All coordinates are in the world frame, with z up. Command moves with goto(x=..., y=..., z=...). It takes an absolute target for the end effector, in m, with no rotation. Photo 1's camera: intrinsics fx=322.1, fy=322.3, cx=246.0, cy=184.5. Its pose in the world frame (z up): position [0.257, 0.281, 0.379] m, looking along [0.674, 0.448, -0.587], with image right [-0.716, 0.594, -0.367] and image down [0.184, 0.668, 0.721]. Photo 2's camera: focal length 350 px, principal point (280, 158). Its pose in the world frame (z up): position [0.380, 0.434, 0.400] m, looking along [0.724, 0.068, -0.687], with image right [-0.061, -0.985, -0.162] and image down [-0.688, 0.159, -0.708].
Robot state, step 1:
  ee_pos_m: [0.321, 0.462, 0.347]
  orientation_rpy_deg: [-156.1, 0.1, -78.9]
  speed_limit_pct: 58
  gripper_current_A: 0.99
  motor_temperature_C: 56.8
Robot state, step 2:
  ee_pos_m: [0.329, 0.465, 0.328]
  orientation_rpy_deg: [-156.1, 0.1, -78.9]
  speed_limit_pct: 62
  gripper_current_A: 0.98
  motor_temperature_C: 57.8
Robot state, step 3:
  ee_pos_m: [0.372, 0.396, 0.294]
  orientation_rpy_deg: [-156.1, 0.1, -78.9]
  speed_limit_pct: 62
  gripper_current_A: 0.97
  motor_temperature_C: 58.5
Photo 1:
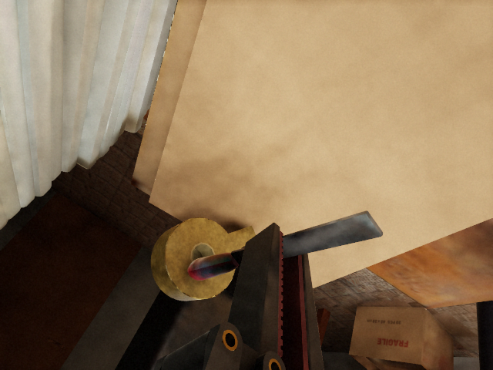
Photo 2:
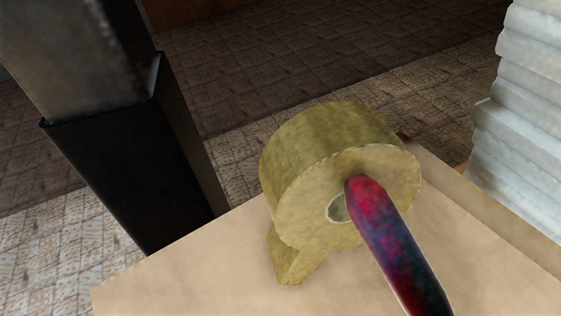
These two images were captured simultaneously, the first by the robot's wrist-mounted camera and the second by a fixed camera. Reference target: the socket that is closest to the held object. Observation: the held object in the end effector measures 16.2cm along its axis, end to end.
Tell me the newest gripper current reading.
0.97 A
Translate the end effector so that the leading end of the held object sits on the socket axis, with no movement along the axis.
goto(x=0.372, y=0.398, z=0.279)
